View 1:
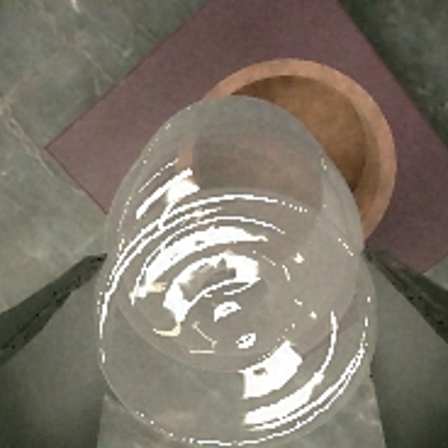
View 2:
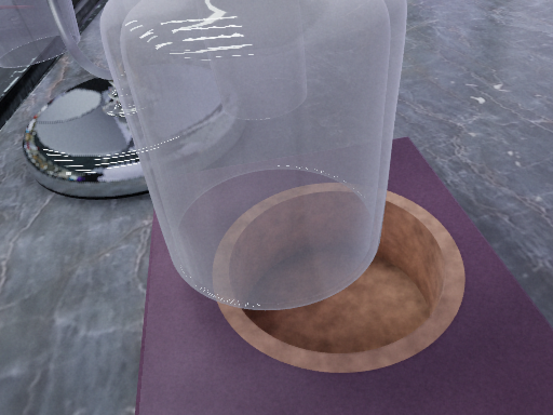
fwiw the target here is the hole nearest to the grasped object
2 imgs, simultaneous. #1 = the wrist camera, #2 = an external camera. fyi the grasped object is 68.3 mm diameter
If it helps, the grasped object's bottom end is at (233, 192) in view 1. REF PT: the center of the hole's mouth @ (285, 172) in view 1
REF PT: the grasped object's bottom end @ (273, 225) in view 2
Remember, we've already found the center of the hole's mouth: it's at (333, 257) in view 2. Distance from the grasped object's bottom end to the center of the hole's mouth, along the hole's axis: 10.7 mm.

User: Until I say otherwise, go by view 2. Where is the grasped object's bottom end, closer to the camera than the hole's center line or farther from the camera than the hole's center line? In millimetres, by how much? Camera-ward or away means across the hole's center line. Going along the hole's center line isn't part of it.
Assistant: 6 mm farther

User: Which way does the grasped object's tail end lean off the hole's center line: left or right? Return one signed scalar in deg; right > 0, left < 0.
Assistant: 2

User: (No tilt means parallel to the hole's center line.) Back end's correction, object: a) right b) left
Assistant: b

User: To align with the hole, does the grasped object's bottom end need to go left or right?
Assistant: Right

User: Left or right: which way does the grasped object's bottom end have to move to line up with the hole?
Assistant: Right

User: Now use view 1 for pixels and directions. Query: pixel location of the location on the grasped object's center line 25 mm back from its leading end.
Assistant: (233, 211)

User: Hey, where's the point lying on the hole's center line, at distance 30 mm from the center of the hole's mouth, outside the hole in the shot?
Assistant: (291, 194)

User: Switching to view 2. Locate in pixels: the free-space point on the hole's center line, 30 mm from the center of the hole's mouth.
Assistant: (332, 185)

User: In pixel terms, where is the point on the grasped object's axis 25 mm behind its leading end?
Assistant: (267, 161)

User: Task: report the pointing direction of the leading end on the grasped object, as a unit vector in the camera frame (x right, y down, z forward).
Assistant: [0.07, 0.77, 0.64]

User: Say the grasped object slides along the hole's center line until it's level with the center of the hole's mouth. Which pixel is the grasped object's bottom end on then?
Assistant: (277, 248)

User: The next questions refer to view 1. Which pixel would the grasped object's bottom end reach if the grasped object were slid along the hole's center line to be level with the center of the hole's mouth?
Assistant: (233, 184)

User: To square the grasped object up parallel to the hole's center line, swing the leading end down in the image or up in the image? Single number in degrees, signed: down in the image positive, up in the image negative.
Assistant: -1

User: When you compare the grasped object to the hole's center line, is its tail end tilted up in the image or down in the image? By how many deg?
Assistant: 1° up
